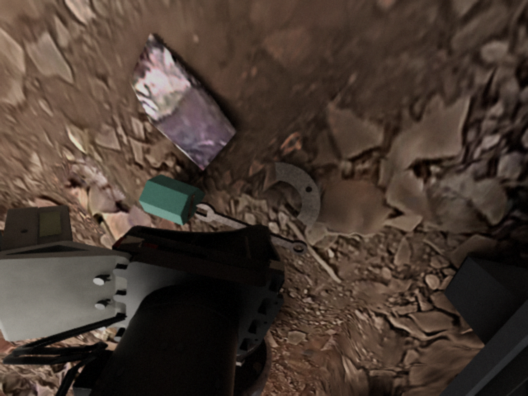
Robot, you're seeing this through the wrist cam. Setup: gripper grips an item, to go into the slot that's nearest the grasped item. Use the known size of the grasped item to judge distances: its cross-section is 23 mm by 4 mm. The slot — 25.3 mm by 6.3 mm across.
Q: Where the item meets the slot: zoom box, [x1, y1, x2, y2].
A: [170, 160, 270, 260]
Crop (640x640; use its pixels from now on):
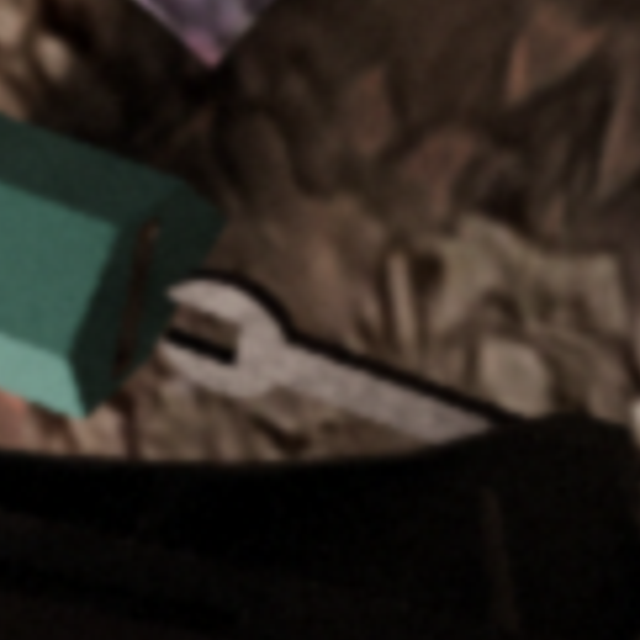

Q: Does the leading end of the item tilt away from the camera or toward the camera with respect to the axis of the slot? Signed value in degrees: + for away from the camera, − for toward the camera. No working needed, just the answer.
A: -0.3

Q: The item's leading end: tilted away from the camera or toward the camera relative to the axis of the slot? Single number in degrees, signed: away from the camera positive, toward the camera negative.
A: -0.3

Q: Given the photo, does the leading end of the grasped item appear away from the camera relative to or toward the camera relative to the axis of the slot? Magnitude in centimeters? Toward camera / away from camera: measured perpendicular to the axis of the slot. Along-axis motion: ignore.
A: Can't tell exactly from this view: probably between 0.80 cm toward and 0.30 cm away. I'd look again from closer, or from another side.

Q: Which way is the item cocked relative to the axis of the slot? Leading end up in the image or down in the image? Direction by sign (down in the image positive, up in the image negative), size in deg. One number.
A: -0.2

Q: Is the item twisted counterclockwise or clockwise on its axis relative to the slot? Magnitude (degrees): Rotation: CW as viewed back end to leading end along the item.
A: counterclockwise, 10.8 degrees

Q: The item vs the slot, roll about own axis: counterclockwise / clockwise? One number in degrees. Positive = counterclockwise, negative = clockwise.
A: +10.8

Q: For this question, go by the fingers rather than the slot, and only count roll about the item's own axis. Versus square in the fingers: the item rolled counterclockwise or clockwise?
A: counterclockwise
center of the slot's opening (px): (135, 300)
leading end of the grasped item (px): (168, 311)
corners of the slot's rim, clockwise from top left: (138, 241), (156, 227), (132, 354), (113, 371)
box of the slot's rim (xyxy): [113, 227, 156, 371]
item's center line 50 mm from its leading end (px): (453, 419)
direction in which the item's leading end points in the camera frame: [-0.94, -0.35, 0.02]
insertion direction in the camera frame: [-0.94, -0.35, 0.03]
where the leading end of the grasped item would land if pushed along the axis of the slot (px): (132, 297)
